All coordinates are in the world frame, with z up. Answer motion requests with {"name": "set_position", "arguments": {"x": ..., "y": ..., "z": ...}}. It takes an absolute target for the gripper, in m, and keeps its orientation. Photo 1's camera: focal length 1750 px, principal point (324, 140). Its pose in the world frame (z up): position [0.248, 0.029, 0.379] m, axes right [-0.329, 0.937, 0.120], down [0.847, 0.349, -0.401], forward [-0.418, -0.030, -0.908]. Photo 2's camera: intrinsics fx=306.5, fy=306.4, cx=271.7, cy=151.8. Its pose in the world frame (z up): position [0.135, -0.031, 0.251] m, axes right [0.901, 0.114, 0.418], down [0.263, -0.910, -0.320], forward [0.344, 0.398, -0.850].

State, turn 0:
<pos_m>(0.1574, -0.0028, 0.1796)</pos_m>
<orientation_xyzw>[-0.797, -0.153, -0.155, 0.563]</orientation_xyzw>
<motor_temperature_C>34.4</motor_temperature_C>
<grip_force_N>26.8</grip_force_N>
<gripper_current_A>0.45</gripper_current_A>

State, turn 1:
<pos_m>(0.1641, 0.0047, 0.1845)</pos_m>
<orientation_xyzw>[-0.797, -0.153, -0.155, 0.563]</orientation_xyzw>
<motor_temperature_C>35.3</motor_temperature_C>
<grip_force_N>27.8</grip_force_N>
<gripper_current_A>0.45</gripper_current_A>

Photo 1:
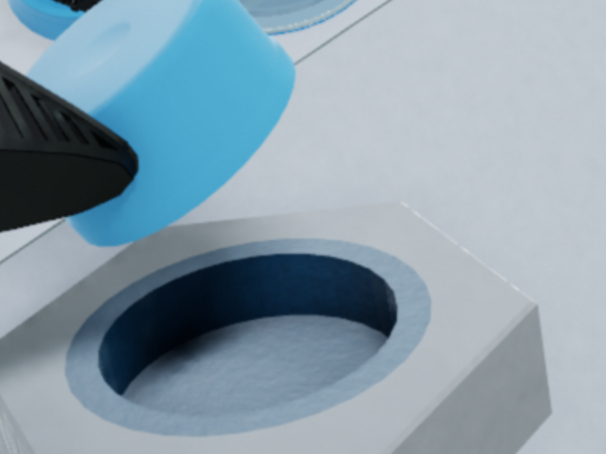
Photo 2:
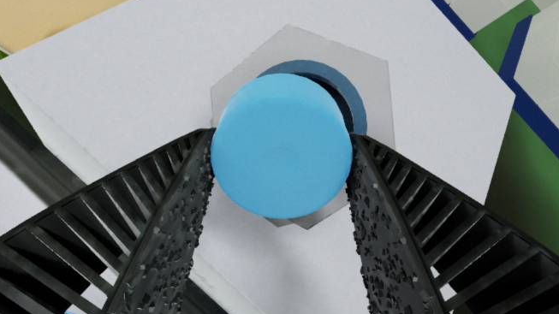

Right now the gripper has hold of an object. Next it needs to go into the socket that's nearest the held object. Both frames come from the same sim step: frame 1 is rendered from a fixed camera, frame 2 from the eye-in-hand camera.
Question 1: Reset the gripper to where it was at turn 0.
{"name": "set_position", "arguments": {"x": 0.1574, "y": -0.0028, "z": 0.1796}}
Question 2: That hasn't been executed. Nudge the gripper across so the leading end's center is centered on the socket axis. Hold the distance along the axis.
{"name": "set_position", "arguments": {"x": 0.1633, "y": 0.0074, "z": 0.1857}}
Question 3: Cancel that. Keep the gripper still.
{"name": "set_position", "arguments": {"x": 0.1641, "y": 0.0047, "z": 0.1845}}
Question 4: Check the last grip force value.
27.8 N
